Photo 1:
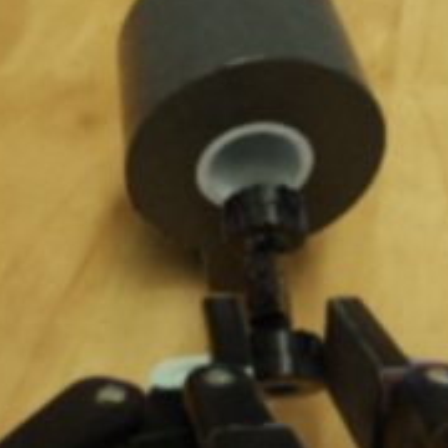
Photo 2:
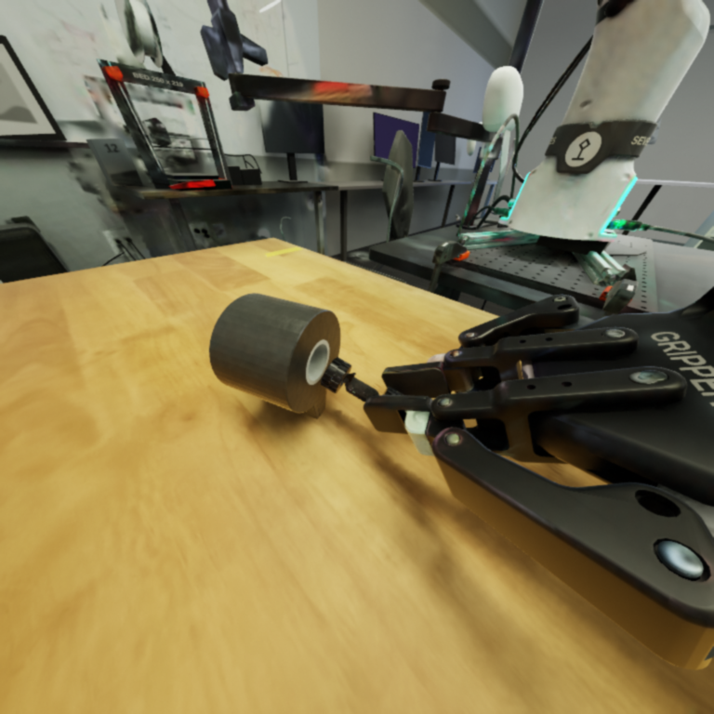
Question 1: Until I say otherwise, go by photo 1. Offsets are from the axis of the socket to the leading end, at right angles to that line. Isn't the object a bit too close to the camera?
No
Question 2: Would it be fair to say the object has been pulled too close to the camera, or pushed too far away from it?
pushed
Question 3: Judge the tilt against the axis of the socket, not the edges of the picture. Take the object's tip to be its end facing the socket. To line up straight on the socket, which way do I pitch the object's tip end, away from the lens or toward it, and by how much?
Away from the lens, 14°
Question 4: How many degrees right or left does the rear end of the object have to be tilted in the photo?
7° right.
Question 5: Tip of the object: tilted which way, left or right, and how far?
7° to the right
